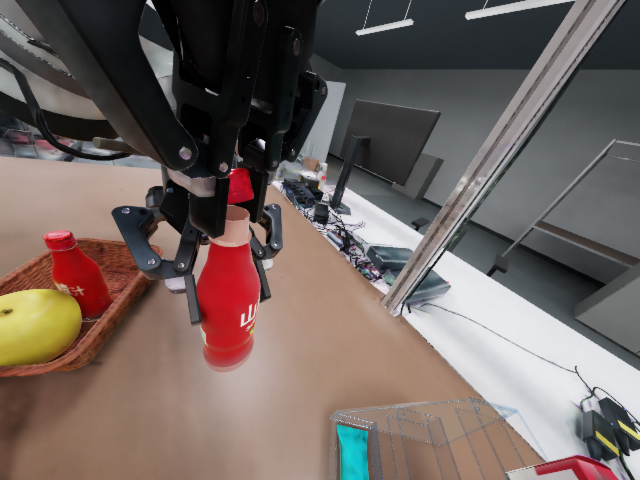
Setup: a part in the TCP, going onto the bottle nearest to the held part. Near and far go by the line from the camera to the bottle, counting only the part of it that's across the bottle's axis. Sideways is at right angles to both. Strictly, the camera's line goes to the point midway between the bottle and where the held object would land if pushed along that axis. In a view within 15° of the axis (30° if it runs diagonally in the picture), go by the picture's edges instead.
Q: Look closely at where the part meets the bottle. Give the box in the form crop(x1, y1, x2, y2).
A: crop(180, 160, 280, 260)
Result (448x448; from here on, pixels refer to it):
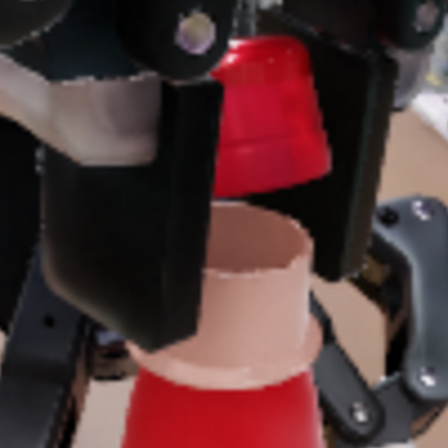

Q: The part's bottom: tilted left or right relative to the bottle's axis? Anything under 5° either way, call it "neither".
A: right

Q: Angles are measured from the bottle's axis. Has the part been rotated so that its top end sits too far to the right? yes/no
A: no

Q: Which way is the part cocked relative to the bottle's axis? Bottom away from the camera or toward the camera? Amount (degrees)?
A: toward, 15°

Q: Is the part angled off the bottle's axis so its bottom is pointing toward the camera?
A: yes
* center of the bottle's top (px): [229, 235]
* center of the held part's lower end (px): [232, 180]
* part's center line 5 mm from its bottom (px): [224, 145]
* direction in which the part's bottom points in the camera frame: [0.07, 0.92, 0.39]
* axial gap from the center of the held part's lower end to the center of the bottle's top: 9.1 mm
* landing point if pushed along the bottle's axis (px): [231, 235]
